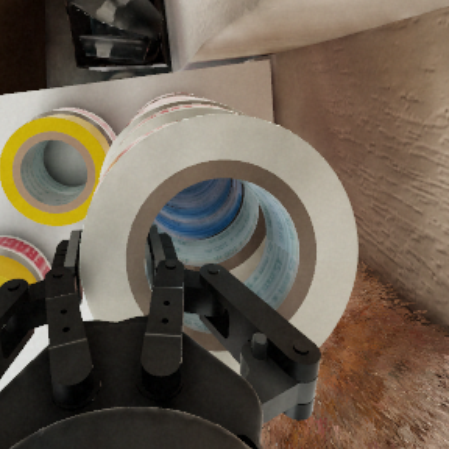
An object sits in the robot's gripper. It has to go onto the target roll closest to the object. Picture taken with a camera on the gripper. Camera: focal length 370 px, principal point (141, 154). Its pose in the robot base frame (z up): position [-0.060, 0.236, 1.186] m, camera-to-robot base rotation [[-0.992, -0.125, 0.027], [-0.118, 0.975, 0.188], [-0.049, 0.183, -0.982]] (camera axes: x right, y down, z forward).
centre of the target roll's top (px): (199, 211)
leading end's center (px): (203, 234)
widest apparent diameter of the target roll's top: 209 px
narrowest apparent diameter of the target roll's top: 198 px
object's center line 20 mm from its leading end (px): (212, 244)
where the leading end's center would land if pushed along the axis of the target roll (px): (198, 218)
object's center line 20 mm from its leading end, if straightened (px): (207, 249)
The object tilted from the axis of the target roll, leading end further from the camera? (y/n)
yes
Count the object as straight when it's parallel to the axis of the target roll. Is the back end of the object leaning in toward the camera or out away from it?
toward
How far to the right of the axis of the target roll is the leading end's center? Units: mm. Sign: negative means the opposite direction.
-1.8
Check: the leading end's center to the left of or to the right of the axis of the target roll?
left
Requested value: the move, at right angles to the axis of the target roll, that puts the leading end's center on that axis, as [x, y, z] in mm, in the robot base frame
[0.0, -4.6, 0.0]
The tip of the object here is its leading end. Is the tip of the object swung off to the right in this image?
No.
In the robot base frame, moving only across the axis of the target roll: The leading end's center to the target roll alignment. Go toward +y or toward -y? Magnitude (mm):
4.6 mm -y
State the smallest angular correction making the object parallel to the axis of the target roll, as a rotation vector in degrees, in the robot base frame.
[-9, 6, 0]
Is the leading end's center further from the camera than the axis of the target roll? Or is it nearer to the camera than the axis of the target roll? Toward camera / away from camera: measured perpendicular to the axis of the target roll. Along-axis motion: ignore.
further
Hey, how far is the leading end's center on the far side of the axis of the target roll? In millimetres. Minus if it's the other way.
4.2
